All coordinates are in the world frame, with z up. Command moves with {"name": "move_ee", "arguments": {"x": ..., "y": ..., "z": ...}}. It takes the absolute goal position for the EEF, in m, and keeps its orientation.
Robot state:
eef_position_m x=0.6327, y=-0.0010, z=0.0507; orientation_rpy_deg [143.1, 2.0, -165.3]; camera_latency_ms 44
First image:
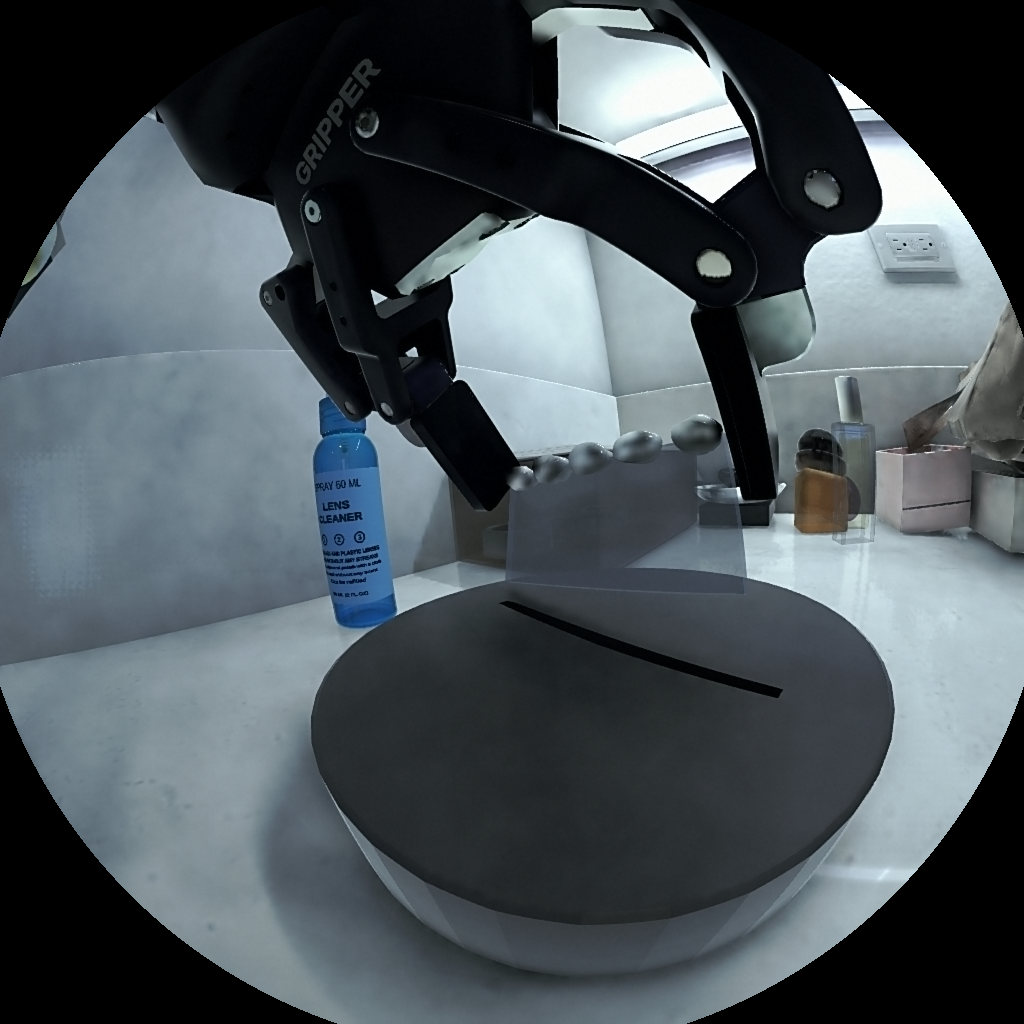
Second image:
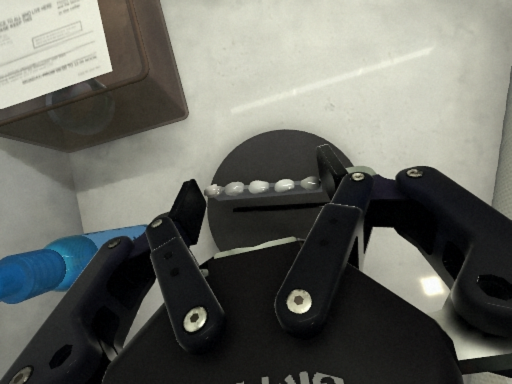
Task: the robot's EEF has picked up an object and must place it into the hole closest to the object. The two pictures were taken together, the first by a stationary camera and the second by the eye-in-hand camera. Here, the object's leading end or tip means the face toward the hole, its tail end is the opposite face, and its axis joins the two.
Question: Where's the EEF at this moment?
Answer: x=0.6327, y=-0.0010, z=0.0507
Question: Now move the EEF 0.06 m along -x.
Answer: {"name": "move_ee", "arguments": {"x": 0.5727, "y": -0.0010, "z": 0.0507}}
